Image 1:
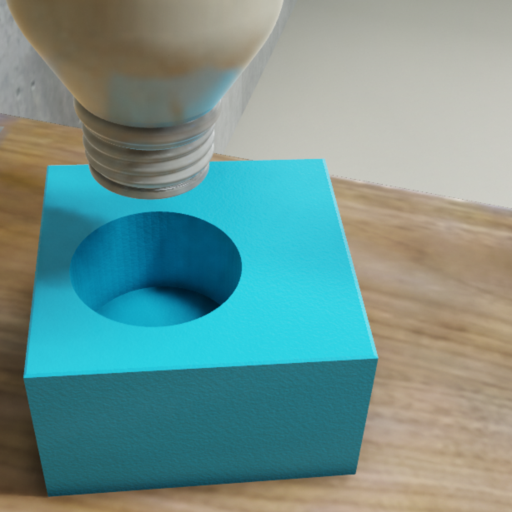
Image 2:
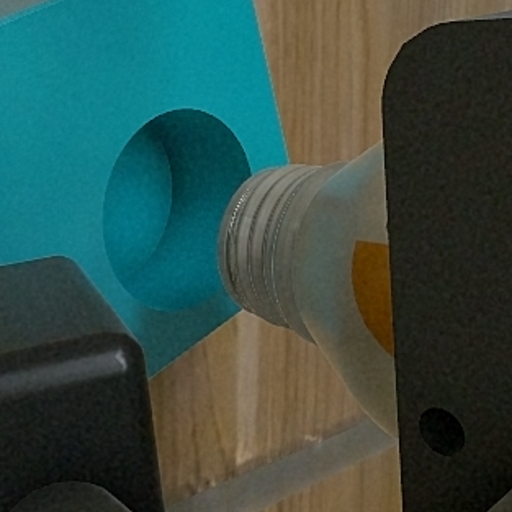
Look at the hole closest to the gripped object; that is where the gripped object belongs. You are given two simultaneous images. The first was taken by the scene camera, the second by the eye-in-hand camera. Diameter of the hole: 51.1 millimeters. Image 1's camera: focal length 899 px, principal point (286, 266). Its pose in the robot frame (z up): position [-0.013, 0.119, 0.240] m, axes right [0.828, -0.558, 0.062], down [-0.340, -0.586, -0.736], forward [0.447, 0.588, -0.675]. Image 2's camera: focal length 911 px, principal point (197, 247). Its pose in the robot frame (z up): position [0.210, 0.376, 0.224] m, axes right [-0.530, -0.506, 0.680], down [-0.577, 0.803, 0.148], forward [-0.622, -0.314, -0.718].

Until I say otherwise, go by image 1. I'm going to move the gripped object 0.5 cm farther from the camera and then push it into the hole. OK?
No. That move goes the wrong way. Move the gripped object 0.5 cm closer to the camera. Then guide it straight in.
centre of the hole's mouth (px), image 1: (156, 265)
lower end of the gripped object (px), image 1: (149, 165)
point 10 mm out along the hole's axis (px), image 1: (155, 240)
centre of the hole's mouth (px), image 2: (183, 211)
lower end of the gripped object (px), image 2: (270, 241)
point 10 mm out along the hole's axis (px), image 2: (211, 216)
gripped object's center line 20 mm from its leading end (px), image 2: (339, 254)
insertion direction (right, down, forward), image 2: [-0.68, -0.15, 0.72]
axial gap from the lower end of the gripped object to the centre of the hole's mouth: 3.4 cm
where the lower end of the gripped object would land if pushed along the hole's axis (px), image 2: (171, 222)
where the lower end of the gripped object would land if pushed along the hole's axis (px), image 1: (154, 254)
